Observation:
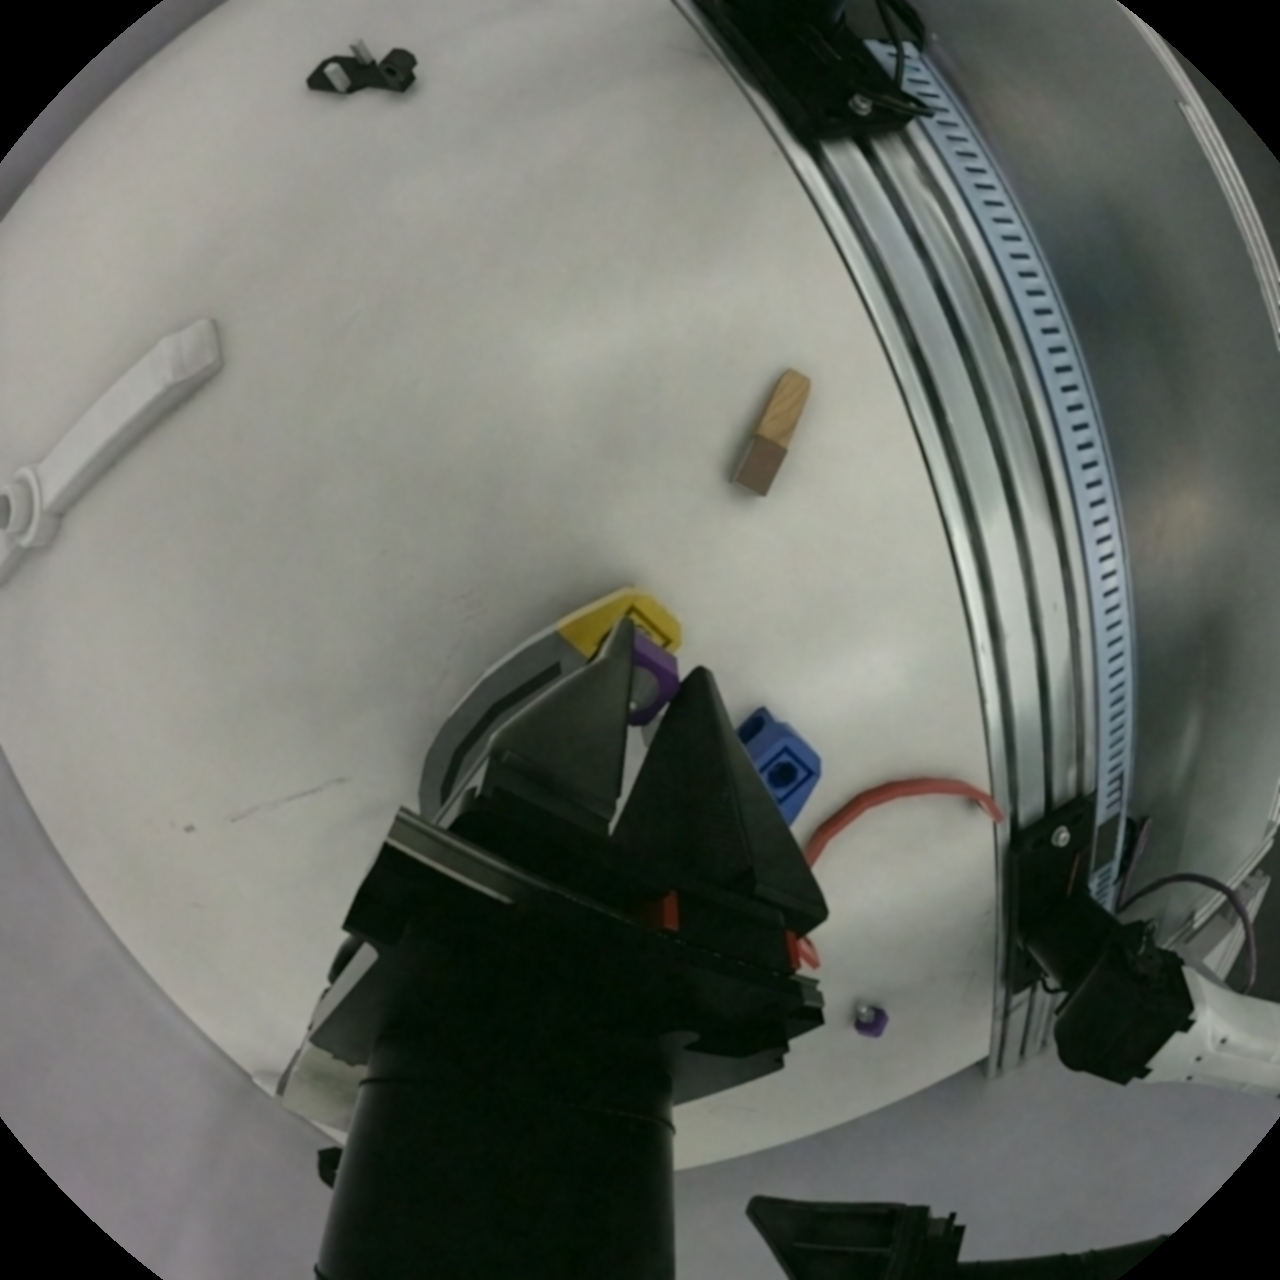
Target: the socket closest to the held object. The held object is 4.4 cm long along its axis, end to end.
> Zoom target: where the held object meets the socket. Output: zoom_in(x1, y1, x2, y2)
zoom_in(570, 550, 710, 690)
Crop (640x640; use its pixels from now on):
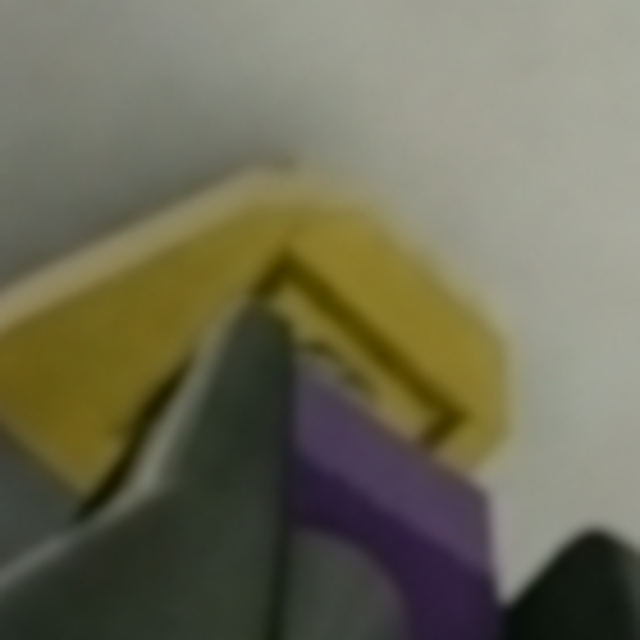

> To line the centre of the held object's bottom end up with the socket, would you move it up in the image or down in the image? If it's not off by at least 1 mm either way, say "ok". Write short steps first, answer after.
Leading end at (306, 384), socket at (291, 422)
Gap along the axis ≈ 15.2 mm
Pushed straight in, it lands at (298, 336)
Its miss has a component of 85.6 px up in the image
Scale that way ≈ 12.58 px/mm
Offset = 85.6 / 12.58 = 6.8 mm
Answer: Down

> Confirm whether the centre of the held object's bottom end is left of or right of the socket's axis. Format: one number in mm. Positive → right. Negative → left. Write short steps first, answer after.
Leading end at (306, 384), socket at (291, 422)
Gap along the axis ≈ 15.2 mm
Pushed straight in, it lands at (298, 336)
Its miss has a component of 7.2 px right
Scale that way ≈ 12.96 px/mm
Offset = 7.2 / 12.96 = 0.6 mm
Answer: 0.6

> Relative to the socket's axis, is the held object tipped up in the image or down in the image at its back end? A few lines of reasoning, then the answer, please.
Leading end at (306, 384)
30 mm back along its center line: (289, 599)
If it were straight, that would be at (327, 507)
The difference has a component of 95.0 px down in the image
At about 15.87 px/mm, that's 95.0 / 15.87 = 6.0 mm
Its back end leans asin(6.0 / 30) = 12° that way, so its leading end points up in the image
Answer: Down
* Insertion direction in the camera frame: [-0.05, -0.25, 0.97]
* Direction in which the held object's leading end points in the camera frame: [0.03, -0.44, 0.90]
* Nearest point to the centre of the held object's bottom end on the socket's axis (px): (299, 476)
